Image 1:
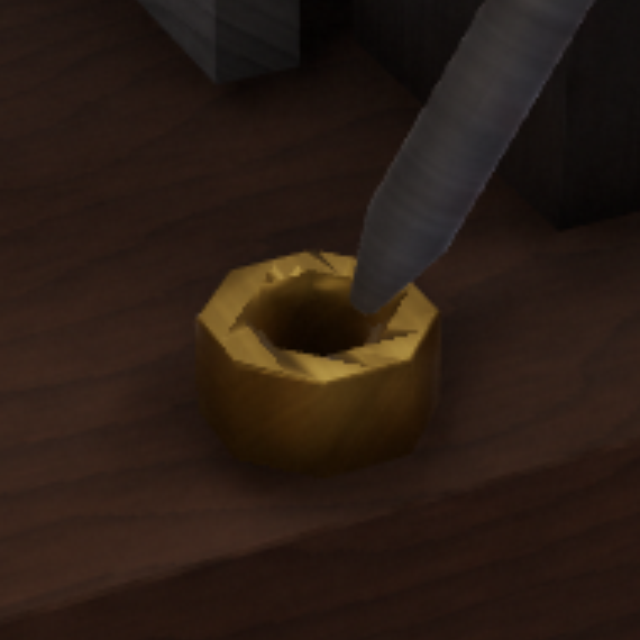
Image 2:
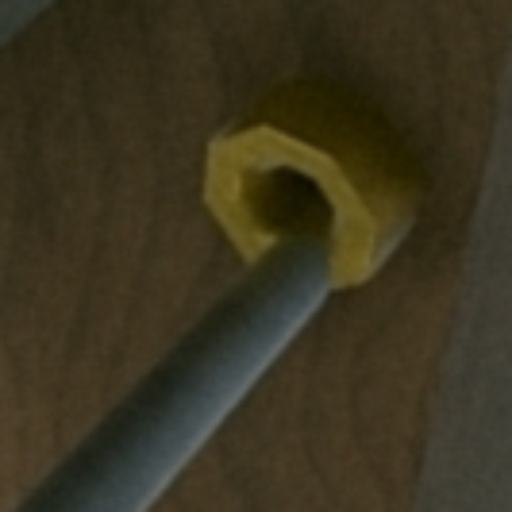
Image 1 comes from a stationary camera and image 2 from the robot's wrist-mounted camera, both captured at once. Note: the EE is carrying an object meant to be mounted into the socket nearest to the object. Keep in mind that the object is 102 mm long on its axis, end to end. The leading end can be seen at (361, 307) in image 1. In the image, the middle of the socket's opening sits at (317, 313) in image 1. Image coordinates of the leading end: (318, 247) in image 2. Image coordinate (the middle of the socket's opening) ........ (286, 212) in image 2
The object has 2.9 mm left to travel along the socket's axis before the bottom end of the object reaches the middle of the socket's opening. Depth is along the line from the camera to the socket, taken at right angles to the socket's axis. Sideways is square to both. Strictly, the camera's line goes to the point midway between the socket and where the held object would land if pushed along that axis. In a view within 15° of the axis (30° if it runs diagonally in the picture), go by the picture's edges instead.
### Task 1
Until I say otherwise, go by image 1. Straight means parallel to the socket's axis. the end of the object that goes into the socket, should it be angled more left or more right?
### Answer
right

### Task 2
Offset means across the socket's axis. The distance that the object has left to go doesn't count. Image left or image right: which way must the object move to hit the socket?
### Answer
Image left

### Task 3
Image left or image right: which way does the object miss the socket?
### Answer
Image right

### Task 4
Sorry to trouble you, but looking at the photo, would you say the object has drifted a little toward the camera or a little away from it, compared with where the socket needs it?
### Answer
toward

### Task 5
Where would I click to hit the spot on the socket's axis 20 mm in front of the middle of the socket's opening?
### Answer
(316, 61)

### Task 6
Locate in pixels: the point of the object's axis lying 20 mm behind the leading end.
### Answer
(498, 69)

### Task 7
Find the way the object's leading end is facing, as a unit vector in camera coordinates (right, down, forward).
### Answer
[-0.39, 0.78, 0.48]

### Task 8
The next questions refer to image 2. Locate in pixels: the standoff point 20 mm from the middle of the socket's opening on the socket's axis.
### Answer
(153, 358)

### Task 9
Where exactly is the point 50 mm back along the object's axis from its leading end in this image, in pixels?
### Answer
(99, 489)

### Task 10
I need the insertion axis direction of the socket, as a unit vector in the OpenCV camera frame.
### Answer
[0.57, -0.56, 0.60]

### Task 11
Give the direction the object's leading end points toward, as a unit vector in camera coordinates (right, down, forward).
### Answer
[0.37, -0.28, 0.89]

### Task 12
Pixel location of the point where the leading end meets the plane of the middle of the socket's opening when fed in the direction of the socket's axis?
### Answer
(336, 226)

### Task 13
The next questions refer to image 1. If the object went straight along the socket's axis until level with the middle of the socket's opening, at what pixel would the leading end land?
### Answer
(361, 342)

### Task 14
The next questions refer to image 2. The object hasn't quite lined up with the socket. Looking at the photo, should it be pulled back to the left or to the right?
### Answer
It should be pulled back to the left.

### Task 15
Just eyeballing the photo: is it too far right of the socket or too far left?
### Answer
It's too far right.
